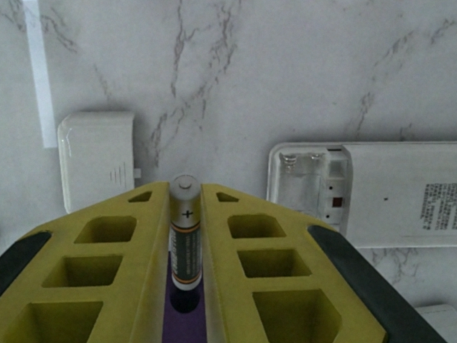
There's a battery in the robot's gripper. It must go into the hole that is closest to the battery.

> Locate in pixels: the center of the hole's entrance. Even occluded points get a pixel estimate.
(185, 293)

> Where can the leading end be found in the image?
(186, 275)

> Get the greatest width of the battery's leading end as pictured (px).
31

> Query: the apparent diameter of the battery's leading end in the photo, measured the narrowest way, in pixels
29

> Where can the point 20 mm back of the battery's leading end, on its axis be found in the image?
(186, 237)

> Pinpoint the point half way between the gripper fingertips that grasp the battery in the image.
(185, 189)

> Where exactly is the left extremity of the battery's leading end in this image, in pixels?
(172, 276)

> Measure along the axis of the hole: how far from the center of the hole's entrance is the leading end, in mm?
10.8 mm

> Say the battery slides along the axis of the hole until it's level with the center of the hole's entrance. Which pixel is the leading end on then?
(187, 288)

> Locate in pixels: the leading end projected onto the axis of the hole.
(184, 280)

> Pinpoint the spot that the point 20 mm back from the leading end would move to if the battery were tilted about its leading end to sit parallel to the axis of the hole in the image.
(186, 246)

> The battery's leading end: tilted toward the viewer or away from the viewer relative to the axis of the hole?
toward

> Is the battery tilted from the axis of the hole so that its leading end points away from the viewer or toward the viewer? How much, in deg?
7.8° toward

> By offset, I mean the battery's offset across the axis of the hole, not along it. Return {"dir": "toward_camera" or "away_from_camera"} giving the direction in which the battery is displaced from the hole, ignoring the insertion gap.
{"dir": "away_from_camera"}

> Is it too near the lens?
No

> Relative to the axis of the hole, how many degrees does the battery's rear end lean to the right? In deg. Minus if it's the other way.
0.0
